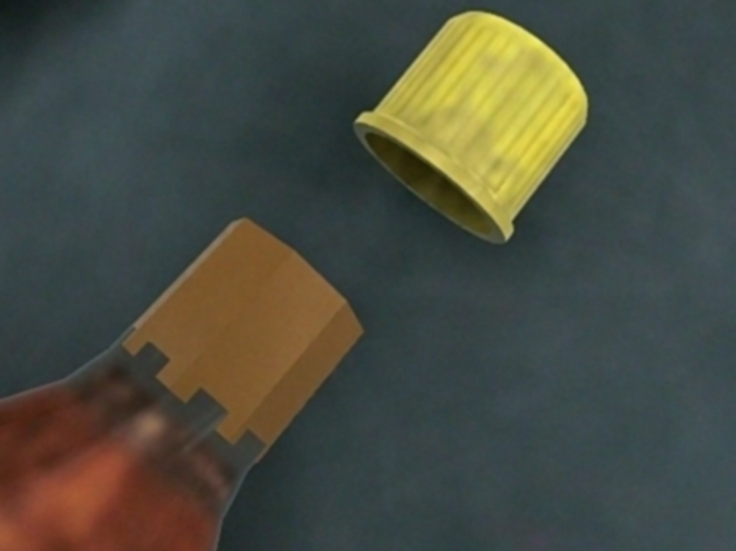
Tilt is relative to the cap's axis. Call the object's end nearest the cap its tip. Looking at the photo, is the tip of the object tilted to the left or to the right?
To the right.
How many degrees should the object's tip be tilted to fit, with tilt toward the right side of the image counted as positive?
-2°
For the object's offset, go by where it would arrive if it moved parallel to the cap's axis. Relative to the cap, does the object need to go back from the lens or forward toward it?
Back from the lens, 10.8 mm.
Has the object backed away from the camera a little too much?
No
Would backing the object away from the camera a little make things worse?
No
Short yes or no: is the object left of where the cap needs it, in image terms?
Yes
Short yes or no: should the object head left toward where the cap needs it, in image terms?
No
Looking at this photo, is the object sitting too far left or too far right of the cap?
It's sitting too far left.
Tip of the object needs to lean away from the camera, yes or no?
No
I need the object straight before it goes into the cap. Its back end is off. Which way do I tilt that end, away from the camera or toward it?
Away from the camera.
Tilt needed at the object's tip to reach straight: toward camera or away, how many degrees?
Toward, 12°
